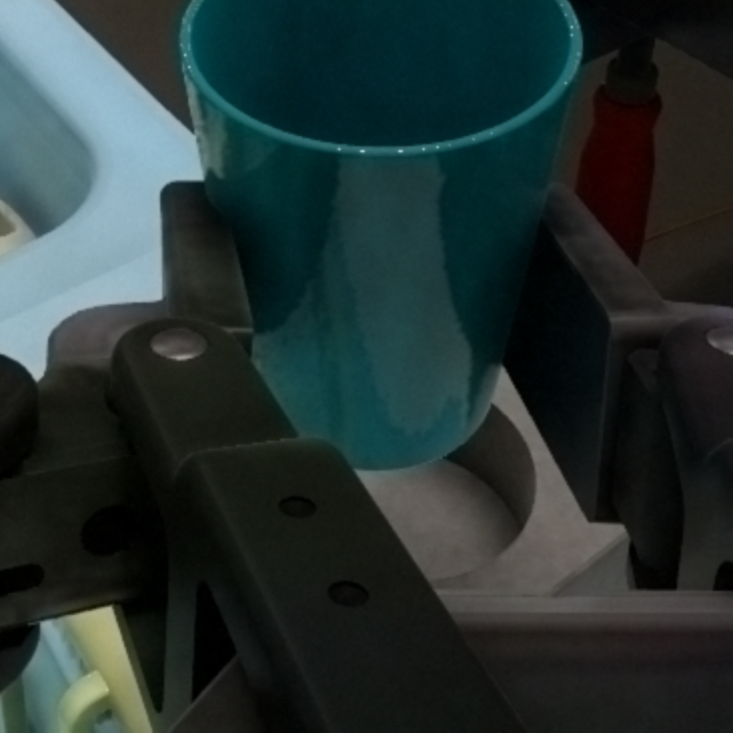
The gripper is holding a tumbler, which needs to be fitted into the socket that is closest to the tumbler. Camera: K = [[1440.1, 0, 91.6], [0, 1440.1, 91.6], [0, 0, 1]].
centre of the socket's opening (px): (401, 467)
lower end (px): (367, 374)
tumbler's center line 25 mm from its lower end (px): (371, 227)
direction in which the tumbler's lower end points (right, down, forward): [0.10, 0.79, 0.60]
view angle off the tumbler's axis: 41.7°
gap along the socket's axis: 28.7 mm
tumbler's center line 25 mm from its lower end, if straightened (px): (370, 227)
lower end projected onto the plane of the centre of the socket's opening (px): (364, 516)
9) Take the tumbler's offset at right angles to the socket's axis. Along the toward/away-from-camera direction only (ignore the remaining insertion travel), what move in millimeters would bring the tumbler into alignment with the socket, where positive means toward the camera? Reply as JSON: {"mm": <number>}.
{"mm": -8.8}
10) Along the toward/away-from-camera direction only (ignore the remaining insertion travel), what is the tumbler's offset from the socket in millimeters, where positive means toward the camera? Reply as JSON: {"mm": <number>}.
{"mm": 8.8}
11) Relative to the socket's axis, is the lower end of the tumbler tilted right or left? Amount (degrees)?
0.2° left
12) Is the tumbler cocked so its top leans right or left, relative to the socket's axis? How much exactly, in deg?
0.2° right
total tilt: 0.2°
